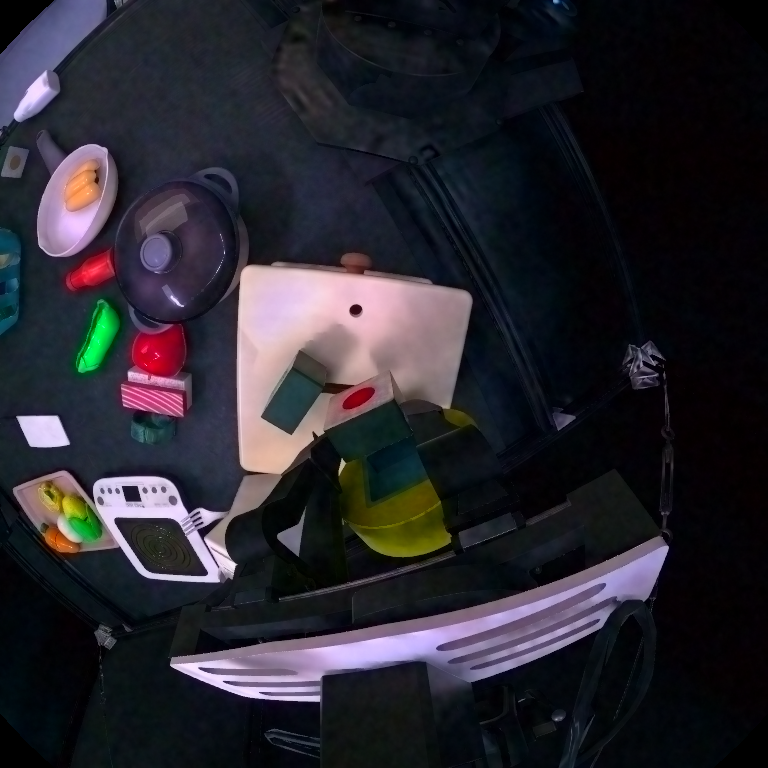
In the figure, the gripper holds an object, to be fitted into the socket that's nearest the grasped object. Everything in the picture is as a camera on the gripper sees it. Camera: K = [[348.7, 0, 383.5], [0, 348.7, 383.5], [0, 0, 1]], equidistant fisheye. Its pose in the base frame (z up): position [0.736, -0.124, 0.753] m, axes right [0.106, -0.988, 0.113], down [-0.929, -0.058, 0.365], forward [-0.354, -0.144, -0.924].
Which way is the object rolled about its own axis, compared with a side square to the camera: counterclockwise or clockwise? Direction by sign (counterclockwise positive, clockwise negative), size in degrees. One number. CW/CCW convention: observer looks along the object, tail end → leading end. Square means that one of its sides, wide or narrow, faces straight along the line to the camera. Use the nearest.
-13.9

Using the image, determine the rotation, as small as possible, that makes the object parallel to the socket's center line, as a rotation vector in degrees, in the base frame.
[0, 0, 3]

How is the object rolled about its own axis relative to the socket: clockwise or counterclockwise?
clockwise

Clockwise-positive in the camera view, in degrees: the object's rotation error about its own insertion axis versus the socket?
3.9°

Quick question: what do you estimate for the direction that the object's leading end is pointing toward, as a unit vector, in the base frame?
[-0.84, -0.54, 0.00]

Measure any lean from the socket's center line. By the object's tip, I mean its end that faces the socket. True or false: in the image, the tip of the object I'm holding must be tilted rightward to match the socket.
True

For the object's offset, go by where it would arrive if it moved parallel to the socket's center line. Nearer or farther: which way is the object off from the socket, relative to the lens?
Farther

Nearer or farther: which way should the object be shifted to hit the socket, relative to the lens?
Nearer
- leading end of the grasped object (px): (377, 430)
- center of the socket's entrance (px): (402, 460)
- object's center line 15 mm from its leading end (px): (364, 408)
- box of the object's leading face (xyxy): [344, 400, 413, 464]
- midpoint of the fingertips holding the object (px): (368, 418)
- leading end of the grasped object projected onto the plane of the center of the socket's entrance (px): (390, 449)
